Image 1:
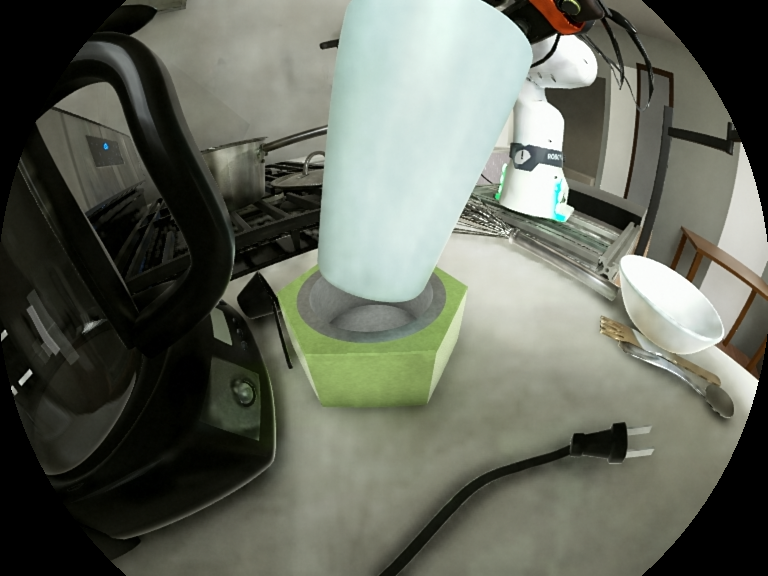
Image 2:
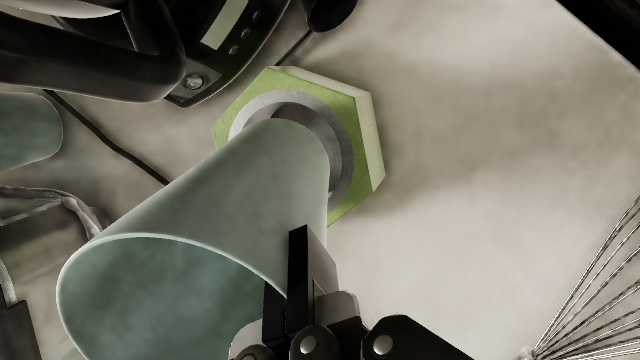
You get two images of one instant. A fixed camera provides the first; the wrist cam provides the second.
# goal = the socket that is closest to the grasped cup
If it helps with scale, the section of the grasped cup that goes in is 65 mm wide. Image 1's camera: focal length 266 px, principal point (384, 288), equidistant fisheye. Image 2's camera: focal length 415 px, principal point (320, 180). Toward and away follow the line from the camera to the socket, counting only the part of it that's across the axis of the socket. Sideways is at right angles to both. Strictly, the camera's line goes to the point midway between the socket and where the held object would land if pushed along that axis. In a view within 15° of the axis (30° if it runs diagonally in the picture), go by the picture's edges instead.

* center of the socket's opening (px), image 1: (370, 289)
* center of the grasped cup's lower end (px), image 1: (370, 274)
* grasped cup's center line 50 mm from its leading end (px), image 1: (395, 182)
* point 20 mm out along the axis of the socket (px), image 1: (369, 256)
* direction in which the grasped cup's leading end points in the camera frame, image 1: [-0.25, 0.85, 0.45]
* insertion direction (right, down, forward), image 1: [0.02, 0.83, 0.56]
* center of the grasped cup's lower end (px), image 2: (281, 162)
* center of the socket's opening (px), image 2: (287, 158)
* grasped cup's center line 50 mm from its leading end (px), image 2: (256, 209)
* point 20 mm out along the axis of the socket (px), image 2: (273, 166)
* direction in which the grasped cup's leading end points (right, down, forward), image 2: [0.16, -0.49, 0.85]
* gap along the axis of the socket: 9 mm
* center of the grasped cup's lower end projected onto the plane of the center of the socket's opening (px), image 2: (287, 159)
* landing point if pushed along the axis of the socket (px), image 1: (371, 289)
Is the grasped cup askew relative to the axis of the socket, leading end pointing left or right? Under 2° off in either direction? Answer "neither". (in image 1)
left
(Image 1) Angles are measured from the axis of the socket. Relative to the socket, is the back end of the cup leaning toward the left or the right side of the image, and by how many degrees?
Toward the right side, 16 degrees
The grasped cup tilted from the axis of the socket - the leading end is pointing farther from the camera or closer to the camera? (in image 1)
closer
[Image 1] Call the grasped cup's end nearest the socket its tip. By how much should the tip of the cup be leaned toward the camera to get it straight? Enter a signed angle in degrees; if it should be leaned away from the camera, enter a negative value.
-5°
